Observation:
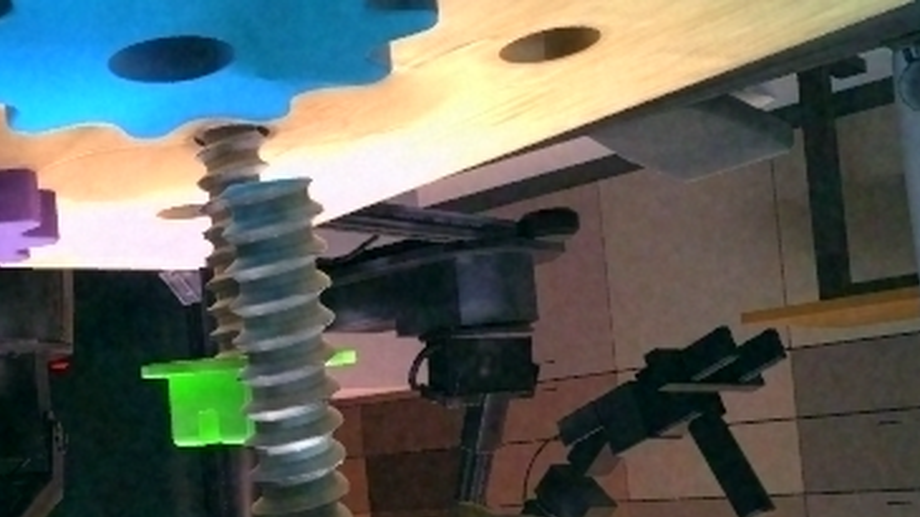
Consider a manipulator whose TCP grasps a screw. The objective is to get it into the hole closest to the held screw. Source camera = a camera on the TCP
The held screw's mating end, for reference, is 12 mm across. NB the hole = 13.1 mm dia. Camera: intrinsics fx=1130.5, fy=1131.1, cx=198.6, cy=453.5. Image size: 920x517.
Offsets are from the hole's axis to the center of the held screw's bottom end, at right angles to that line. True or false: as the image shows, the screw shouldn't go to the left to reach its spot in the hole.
False

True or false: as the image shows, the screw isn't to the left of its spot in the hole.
True

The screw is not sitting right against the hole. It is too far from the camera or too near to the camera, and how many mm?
Too far from the camera, by 8.5 mm.

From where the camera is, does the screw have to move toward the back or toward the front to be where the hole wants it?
front

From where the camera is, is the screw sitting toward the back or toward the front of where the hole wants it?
back

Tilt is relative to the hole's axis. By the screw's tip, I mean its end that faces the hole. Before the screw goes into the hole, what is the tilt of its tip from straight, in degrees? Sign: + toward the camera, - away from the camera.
+14°

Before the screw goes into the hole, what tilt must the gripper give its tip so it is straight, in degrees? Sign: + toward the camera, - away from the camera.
-14°

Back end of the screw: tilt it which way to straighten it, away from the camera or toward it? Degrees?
Toward the camera, 14°
